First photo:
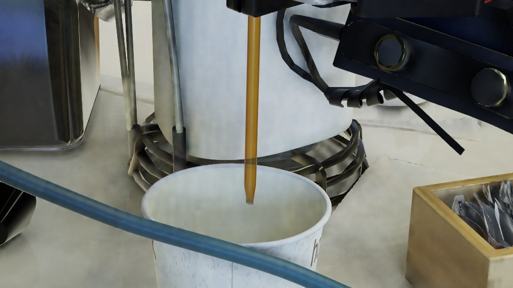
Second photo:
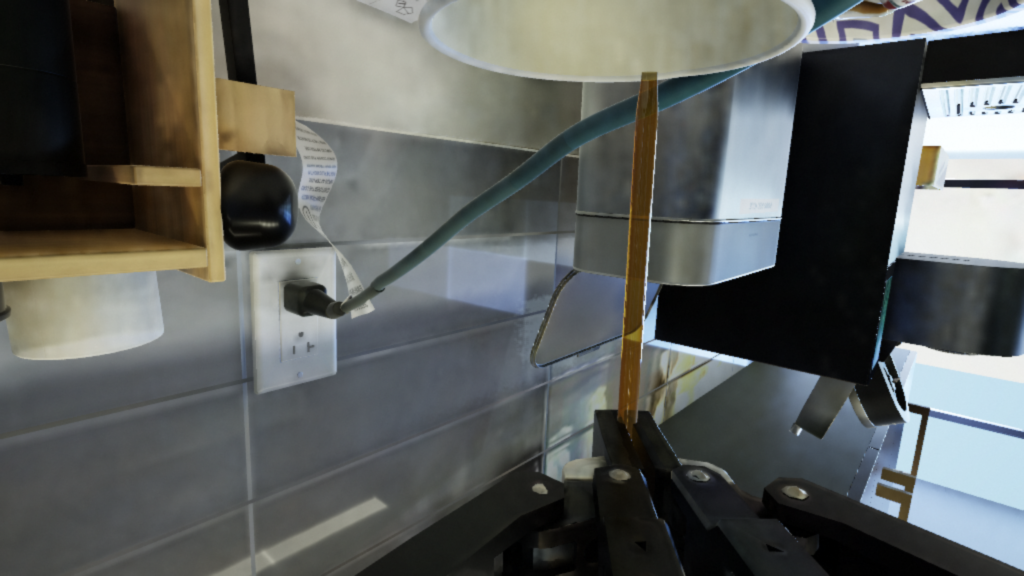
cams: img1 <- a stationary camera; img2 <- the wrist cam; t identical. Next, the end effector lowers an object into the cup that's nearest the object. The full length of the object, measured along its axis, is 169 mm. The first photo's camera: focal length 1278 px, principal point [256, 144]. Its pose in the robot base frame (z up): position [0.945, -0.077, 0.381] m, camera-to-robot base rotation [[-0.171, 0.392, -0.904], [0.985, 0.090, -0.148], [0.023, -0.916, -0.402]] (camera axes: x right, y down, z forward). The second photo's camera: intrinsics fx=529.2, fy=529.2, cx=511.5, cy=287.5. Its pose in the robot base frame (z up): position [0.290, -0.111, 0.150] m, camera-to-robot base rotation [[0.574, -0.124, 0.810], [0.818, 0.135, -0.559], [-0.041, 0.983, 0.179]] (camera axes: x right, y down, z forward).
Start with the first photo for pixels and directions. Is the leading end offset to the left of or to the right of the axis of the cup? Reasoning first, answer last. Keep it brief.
Leading end at [249, 203], cup at [236, 202]
Gap along the axis ≈ 5.1 mm
Pushed straight in, it lands at [249, 213]
Its miss has a component of 13.1 px to the right
Scale that way ≈ 2.15 px/mm
Offset = 13.1 / 2.15 = 6.1 mm
Answer: Right

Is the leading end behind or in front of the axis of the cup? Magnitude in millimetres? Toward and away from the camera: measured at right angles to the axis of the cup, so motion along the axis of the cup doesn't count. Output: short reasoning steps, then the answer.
The first photo: leading end at [249, 203], cup at [236, 202]
The second photo: leading end at [649, 72], cup at [604, 44]
Let g be the gap along the axis, d the offset away from the first photo's camera, and s the offset to the right in the first photo
s ≈ 6.1 mm
In the first photo it looks -0.6 mm out along the axis: 0.9 g + 0.44 d = -0.6
In the second photo it looks 6.4 mm out along the axis: 0.97 g - 0.2 d - 0.15 s = 6.4
Solving: g = 5.1 mm, d = -11.8 mm
Answer: 11.8 mm in front

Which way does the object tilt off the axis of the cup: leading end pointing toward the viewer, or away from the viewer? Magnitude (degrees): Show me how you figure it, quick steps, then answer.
If it were straight, the object would be seen about 64° from end-on
It's seen about 62° from end-on
Its tail end leans 64 - 62 = 2° toward the viewer, so its leading end points away from the viewer
Answer: 2 degrees away

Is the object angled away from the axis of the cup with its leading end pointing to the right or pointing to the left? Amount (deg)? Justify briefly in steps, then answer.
Leading end at [249, 203]
50 mm back along its center line: [252, 104]
If it were straight, that would be at [251, 102]
The difference has a component of 0.2 px to the right
At about 2.25 px/mm, that's 0.2 / 2.25 = 0.1 mm
Its tail end leans asin(0.1 / 50) = 0° that way
Answer: 0 degrees
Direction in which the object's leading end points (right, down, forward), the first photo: [-0.02, 0.90, 0.43]
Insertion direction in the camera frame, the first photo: [-0.02, 0.92, 0.40]
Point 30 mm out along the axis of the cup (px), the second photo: [595, 170]
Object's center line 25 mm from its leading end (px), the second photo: [643, 173]
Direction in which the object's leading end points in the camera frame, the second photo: [0.02, -0.98, -0.20]
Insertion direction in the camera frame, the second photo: [0.04, -0.98, -0.18]
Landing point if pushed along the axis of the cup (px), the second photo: [651, 50]
